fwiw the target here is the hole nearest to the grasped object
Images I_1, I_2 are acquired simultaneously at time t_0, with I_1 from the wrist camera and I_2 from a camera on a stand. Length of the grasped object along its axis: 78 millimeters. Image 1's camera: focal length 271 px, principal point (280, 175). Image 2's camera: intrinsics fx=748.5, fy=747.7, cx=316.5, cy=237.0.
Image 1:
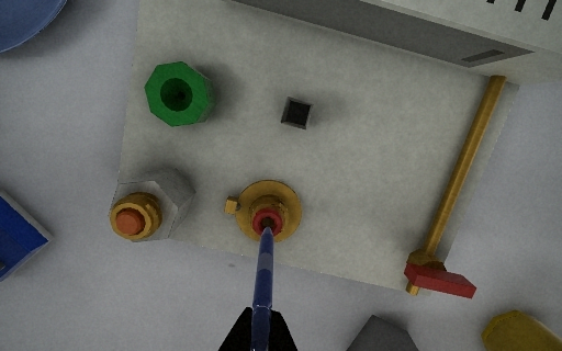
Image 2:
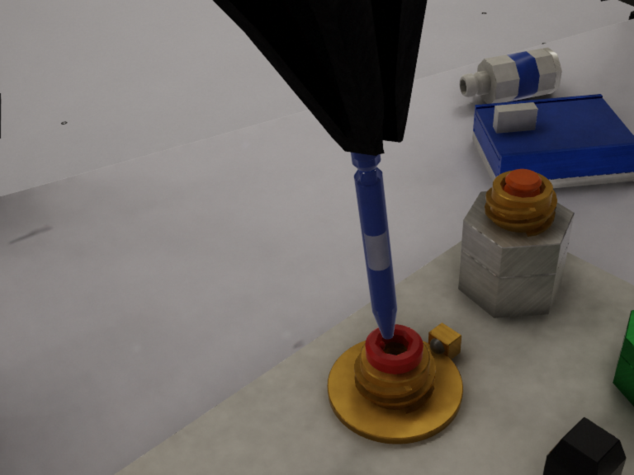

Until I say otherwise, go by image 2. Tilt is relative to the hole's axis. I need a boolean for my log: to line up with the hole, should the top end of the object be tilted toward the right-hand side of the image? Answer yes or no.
yes
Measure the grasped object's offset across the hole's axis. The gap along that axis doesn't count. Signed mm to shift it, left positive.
-1.9 mm
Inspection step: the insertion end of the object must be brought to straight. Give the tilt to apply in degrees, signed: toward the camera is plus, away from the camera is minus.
-3.1°
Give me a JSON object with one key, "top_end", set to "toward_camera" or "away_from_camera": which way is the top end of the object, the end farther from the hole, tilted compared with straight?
{"top_end": "away_from_camera"}
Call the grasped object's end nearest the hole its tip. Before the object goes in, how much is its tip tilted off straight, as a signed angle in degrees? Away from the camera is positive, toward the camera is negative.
-3.1°
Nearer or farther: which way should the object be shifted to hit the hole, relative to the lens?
Nearer
